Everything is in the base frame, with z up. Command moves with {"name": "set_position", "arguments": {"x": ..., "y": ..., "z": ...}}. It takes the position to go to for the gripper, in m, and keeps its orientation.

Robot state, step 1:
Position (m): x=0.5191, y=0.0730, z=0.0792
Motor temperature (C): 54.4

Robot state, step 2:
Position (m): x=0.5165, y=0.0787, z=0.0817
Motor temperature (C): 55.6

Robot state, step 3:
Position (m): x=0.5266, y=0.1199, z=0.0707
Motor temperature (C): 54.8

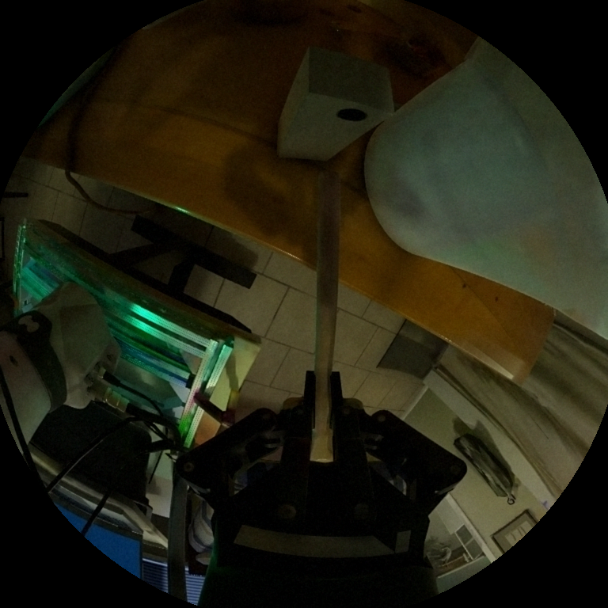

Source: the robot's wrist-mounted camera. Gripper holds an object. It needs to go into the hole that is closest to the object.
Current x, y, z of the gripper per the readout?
x=0.5266, y=0.1199, z=0.0707
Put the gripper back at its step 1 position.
{"name": "set_position", "arguments": {"x": 0.5191, "y": 0.0730, "z": 0.0792}}
